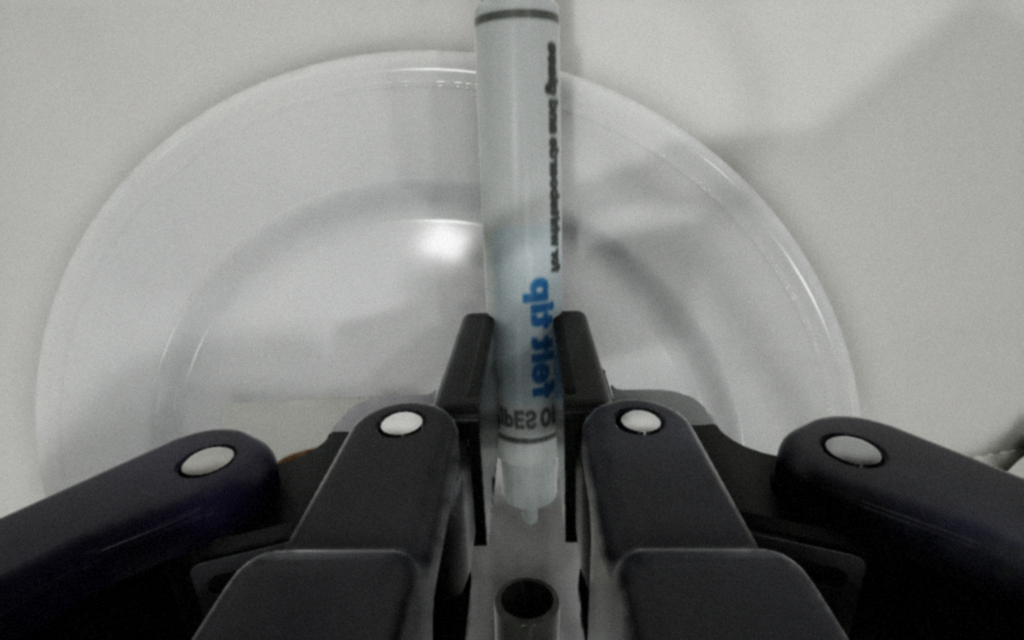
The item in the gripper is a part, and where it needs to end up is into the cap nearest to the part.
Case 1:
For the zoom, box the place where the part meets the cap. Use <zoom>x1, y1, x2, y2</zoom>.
<zoom>390, 260, 770, 640</zoom>
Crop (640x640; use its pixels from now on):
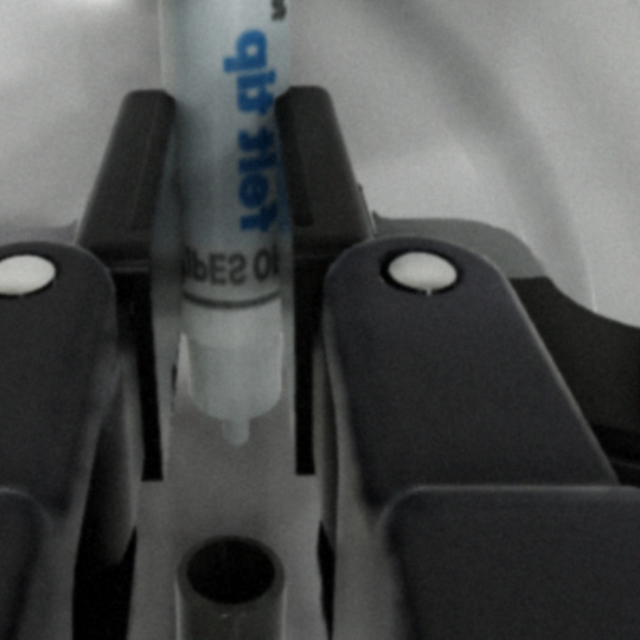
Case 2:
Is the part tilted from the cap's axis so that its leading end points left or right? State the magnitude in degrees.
Right, 1°
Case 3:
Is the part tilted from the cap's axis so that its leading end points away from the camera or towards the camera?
Away
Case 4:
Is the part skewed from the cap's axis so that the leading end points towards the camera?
No
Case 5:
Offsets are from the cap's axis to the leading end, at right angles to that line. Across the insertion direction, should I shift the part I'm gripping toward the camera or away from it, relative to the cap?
I should shift it away from the camera.
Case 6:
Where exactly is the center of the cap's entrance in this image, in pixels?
(230, 570)
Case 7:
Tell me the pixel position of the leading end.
(236, 442)
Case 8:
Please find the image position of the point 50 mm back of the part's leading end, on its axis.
(225, 64)
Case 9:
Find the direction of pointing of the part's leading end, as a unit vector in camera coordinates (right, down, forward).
[0.03, 0.95, 0.31]
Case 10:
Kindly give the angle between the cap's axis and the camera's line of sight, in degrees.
50°
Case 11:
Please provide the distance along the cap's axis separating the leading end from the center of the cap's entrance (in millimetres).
21.5 mm
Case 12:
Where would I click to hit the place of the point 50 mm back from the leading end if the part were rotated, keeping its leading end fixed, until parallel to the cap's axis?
(236, 53)
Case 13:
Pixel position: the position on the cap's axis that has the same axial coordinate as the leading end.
(230, 427)
